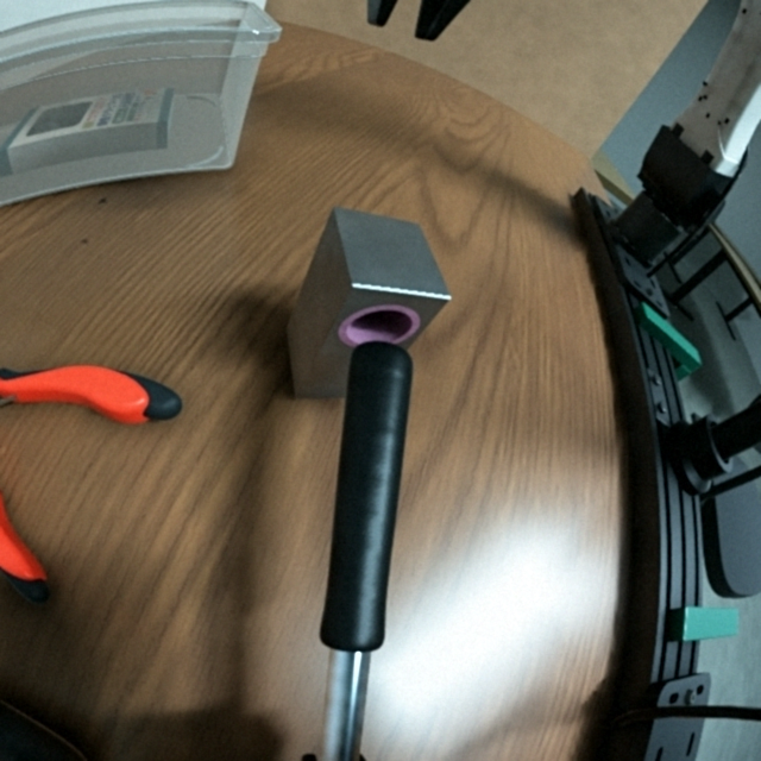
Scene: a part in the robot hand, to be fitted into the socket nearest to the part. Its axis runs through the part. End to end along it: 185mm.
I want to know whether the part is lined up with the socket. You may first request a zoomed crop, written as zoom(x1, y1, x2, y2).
zoom(250, 240, 580, 570)
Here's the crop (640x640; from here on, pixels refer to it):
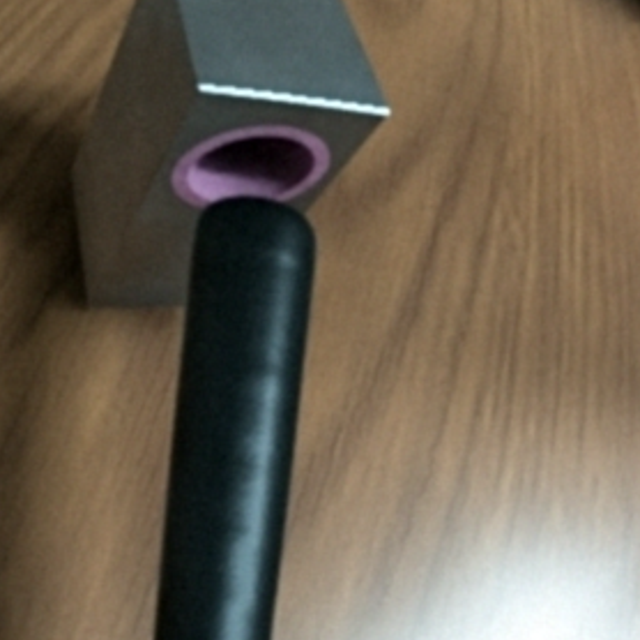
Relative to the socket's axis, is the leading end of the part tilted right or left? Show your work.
Leading end at (258, 213)
50 mm back along its center line: (221, 542)
If it were straight, that would be at (342, 534)
The difference has a component of 118.3 px left
At about 7.55 px/mm, that's 118.3 / 7.55 = 15.7 mm
Its tail end leans asin(15.7 / 50) = 18° that way, so its leading end points right
=> Right
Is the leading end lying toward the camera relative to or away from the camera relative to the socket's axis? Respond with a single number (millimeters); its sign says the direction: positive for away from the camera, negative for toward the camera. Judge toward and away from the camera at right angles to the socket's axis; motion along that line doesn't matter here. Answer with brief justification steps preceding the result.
Leading end at (258, 213), socket at (252, 171)
Gap along the axis ≈ 7.7 mm
Pushed straight in, it lands at (247, 173)
Its miss has a component of 0.7 px away from the camera
Scale that way ≈ 3.39 px/mm
Offset = 0.7 / 3.39 = 0.2 mm
=> 0.2
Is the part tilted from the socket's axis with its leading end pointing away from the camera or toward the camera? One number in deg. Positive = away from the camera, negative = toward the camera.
3
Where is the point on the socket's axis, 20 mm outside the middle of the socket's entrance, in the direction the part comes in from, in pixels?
(282, 281)
